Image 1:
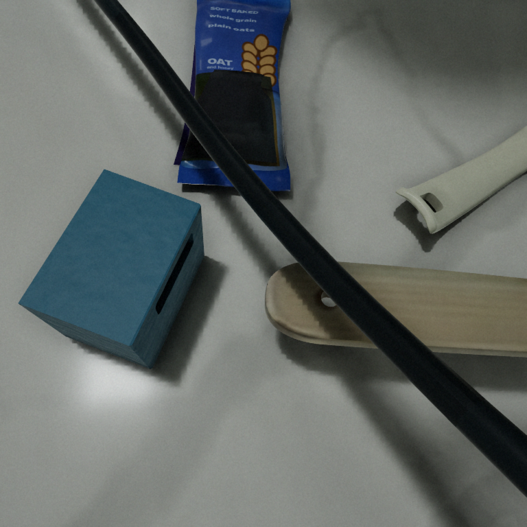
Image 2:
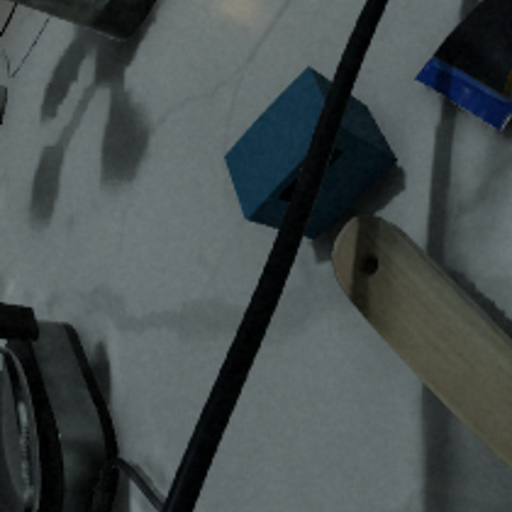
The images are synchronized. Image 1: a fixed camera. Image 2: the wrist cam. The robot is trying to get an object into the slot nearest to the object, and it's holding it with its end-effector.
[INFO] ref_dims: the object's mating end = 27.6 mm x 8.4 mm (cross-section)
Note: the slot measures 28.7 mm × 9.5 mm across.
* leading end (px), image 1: (264, 296)
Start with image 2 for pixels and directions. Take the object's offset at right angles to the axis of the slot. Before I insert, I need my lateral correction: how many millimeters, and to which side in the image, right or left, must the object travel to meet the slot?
3.5 mm, left
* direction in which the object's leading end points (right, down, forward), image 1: [-1.00, -0.09, 0.03]
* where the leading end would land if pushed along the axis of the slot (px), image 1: (180, 265)
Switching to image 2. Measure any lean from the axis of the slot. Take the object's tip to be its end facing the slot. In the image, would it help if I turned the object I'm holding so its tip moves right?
Yes
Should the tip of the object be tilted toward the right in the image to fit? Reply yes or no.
yes
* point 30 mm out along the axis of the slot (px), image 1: (260, 304)
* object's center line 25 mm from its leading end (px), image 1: (339, 303)
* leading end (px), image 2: (347, 232)
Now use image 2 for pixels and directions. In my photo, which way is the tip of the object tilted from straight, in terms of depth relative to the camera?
Away from the camera
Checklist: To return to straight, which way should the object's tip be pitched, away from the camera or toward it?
The tip should be pitched 11° toward the camera.
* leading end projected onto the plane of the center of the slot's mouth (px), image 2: (317, 170)
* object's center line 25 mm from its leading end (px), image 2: (385, 275)
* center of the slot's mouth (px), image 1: (175, 272)
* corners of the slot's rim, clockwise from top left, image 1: (192, 230), (193, 243), (158, 315), (154, 307)
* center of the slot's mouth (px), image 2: (309, 175)
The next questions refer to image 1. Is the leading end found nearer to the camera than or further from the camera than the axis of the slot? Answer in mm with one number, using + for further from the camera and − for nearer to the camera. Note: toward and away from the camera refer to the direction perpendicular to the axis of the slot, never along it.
2.0
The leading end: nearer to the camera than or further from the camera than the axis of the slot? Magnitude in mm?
2.0 mm further
